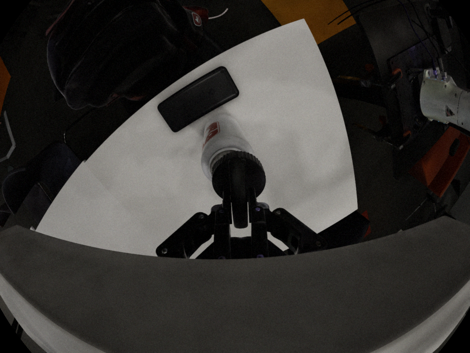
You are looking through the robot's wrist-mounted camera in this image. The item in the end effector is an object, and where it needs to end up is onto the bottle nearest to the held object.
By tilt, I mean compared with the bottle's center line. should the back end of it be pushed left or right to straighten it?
right

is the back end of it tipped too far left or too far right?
left

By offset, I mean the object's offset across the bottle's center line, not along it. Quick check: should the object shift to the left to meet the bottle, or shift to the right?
It should shift to the left.

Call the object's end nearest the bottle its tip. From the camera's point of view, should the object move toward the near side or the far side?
Toward the far side.
